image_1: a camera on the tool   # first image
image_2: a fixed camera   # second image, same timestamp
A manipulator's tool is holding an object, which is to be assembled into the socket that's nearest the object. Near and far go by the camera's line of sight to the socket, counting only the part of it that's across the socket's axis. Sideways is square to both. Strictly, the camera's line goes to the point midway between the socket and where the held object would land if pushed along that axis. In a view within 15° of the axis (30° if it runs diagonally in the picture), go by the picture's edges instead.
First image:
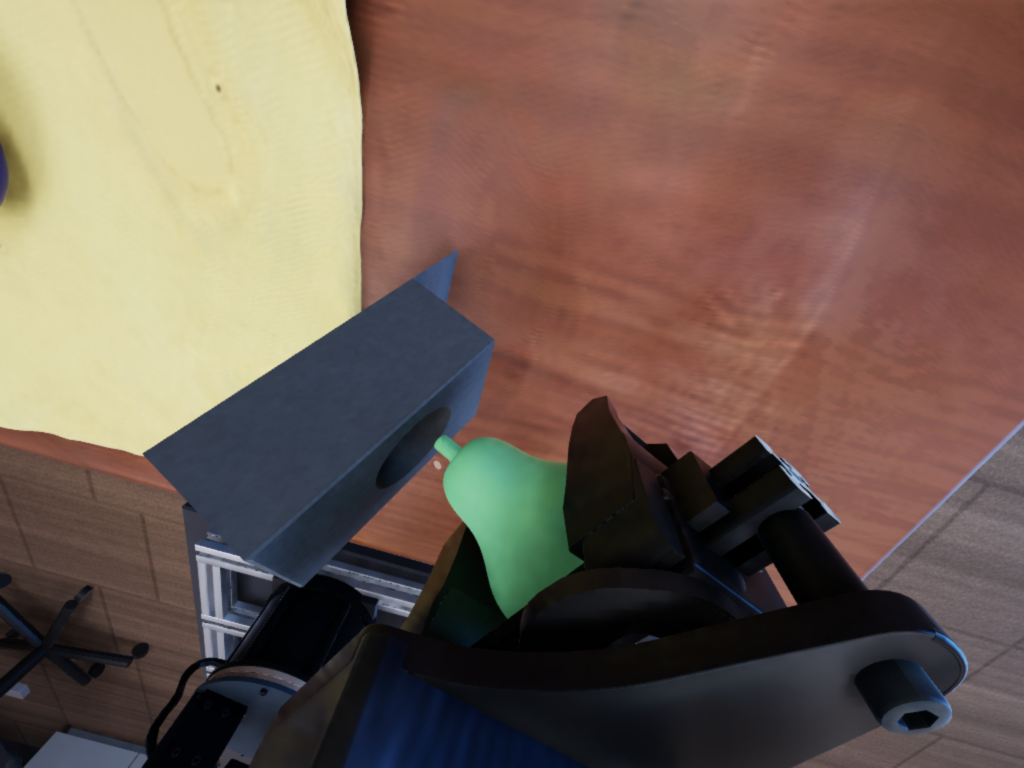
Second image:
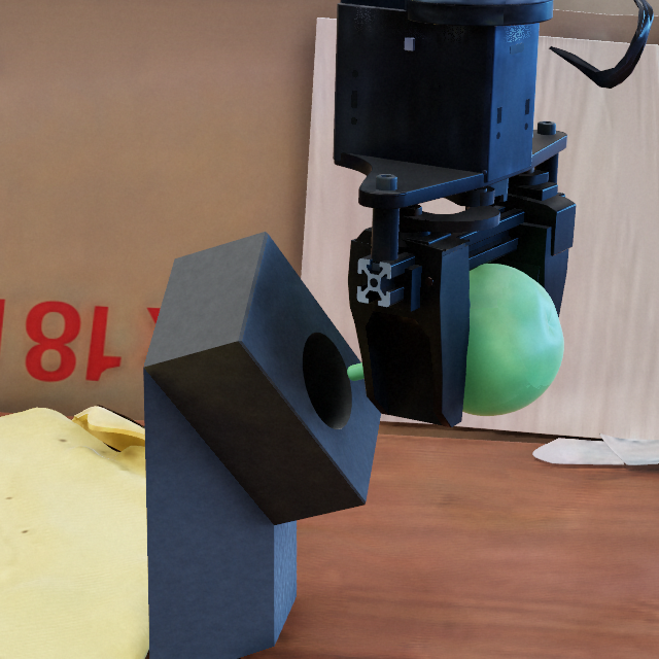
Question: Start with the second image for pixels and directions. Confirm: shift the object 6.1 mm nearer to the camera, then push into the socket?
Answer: Yes. It's already straight, so go ahead.
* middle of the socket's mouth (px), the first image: (415, 447)
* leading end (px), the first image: (438, 439)
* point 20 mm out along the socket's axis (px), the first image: (473, 497)
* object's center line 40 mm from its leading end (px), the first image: (563, 544)
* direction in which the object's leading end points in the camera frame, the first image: [-0.78, -0.60, 0.19]
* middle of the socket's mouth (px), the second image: (327, 380)
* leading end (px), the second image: (349, 374)
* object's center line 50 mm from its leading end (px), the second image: (514, 332)
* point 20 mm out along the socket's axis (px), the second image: (391, 363)
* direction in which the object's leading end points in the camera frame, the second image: [-0.87, 0.23, 0.44]
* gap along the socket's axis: 4.1 mm
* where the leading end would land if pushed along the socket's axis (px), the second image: (336, 377)
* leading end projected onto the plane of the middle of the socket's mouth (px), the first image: (426, 430)
